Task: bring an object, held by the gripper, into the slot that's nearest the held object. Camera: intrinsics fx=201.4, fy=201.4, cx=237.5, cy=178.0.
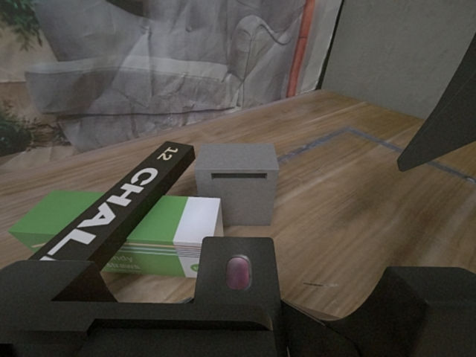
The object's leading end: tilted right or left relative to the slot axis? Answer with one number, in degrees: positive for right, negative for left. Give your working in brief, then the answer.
Leading end at (237, 239)
50 mm back along its center line: (237, 303)
If it were straight, that would be at (237, 302)
The difference has a component of 0.2 px right
At about 1.43 px/mm, that's 0.2 / 1.43 = 0.1 mm
Its back end leans asin(0.1 / 50) = 0° that way
Answer: 0
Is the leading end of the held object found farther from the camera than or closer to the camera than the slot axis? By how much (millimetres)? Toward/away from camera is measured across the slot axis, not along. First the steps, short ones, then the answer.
Leading end at (237, 239), slot at (239, 176)
Gap along the axis ≈ 74.5 mm
Pushed straight in, it lands at (238, 183)
Its miss has a component of 6.2 px farther from the camera
Scale that way ≈ 0.66 px/mm
Offset = 6.2 / 0.66 = 9.4 mm
Answer: farther, 9.4 mm
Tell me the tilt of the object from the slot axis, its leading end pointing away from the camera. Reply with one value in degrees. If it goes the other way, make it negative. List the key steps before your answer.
Leading end at (237, 239)
50 mm back along its center line: (237, 303)
If it were straight, that would be at (237, 302)
The difference has a component of 1.5 px farther from the camera
At about 0.52 px/mm, that's 1.5 / 0.52 = 2.9 mm
Its back end leans asin(2.9 / 50) = 3° that way, so its leading end points closer to the camera
Answer: -3
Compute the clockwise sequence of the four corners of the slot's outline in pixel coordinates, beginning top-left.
(210, 173), (267, 173), (266, 180), (211, 180)
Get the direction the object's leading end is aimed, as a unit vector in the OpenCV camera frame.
[0.01, -0.69, 0.72]
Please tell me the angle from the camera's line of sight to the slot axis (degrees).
40 deg
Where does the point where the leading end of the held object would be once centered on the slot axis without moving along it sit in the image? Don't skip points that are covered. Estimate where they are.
(238, 233)
